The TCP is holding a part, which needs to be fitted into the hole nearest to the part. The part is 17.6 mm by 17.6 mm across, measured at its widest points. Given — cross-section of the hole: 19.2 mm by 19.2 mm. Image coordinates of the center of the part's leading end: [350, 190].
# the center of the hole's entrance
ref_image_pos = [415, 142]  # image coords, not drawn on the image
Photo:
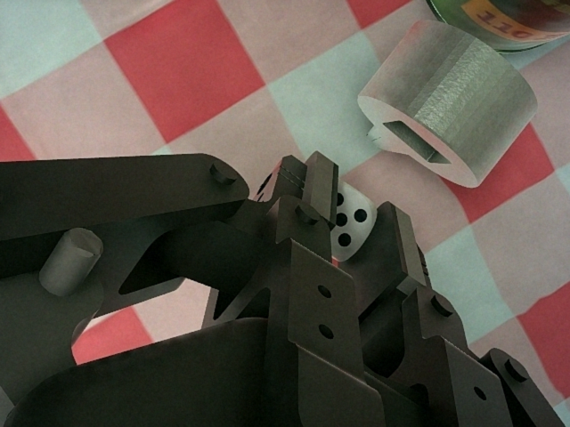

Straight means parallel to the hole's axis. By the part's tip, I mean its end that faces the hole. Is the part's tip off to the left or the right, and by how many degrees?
The left, 5°

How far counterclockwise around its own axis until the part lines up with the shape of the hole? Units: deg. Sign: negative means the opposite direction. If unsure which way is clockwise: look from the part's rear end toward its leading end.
+1

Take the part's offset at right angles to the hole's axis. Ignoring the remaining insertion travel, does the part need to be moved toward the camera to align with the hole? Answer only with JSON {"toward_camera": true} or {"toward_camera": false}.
{"toward_camera": false}

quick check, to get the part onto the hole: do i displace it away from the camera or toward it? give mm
away from the camera, 13 mm

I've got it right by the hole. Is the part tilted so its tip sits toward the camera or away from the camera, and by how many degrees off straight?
Tip away from the camera, 3°

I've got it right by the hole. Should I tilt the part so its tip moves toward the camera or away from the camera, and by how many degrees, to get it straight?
Tip toward the camera, 3°

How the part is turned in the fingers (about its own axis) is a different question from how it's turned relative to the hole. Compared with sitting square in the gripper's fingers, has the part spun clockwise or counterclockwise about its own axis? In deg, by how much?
Counterclockwise, 1°

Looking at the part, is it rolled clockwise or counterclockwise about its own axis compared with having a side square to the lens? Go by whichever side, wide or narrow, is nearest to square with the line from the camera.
Clockwise

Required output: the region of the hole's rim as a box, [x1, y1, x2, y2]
[381, 120, 453, 164]

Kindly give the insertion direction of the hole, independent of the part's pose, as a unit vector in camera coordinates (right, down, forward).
[0.62, -0.79, -0.01]

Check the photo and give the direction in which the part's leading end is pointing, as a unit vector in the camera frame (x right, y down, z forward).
[0.55, -0.83, 0.06]

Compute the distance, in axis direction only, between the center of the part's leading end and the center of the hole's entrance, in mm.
24 mm

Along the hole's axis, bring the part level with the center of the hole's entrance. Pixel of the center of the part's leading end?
[404, 120]
